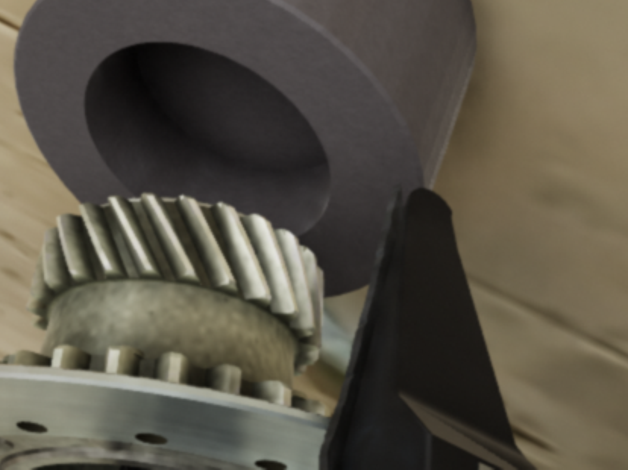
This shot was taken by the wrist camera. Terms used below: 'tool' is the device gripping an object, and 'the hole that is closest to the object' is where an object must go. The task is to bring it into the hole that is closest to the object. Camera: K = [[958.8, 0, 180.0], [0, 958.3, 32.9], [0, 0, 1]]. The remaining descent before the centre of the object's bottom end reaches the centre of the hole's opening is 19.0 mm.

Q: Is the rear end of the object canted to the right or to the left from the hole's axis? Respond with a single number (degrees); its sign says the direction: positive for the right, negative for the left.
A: 19

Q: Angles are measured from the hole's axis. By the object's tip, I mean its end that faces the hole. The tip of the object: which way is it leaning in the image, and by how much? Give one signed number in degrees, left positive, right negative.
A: 19°

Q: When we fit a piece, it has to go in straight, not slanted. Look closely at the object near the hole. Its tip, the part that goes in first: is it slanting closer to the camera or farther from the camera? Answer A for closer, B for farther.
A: A

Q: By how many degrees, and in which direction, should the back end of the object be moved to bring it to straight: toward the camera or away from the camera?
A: 5°, toward the camera

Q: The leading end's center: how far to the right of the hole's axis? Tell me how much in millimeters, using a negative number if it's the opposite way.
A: 7

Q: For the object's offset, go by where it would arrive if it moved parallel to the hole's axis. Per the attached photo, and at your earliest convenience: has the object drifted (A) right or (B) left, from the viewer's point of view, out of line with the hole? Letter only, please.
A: A

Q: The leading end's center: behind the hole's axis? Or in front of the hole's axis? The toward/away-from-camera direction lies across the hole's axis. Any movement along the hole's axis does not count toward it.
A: behind

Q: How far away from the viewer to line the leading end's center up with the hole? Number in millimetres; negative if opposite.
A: -4

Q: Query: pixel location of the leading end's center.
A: x=183, y=257

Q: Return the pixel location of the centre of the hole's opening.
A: x=201, y=150

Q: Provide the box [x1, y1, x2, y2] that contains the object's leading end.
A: [48, 185, 320, 316]

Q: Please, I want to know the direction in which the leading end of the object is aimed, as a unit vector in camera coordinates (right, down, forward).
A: [0.14, -0.76, 0.63]

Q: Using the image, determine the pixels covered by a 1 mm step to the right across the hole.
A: 5.5

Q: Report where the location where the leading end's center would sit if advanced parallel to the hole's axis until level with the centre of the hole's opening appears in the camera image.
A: x=226, y=180
